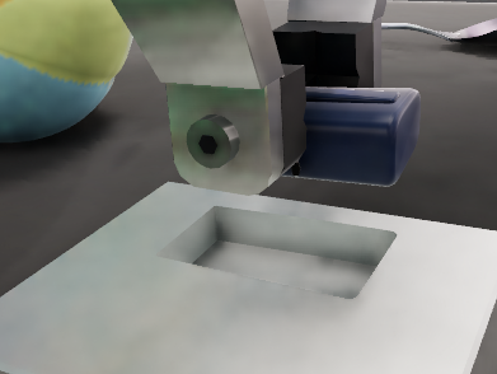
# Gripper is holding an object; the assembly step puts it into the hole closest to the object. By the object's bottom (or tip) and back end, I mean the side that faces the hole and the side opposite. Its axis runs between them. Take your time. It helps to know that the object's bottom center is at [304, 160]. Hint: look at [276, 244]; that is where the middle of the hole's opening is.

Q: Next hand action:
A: Turn the object 4 degrees clockwise, as seen from its back end. Move the object 0.0058 m left and 0.0024 m closer to the camera. Then guide it straight in.
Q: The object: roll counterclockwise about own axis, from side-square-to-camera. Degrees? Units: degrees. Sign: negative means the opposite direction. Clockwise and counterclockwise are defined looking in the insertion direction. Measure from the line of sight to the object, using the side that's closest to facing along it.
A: -19
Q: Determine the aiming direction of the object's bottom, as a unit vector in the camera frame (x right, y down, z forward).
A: [0.07, 0.95, 0.29]
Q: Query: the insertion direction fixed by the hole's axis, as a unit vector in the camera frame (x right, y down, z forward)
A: [0.08, 0.95, 0.29]
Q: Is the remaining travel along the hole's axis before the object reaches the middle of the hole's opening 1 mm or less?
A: No
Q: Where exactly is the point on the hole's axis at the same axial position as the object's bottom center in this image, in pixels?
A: [272, 165]
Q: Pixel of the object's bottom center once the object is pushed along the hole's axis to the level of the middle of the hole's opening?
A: [306, 238]
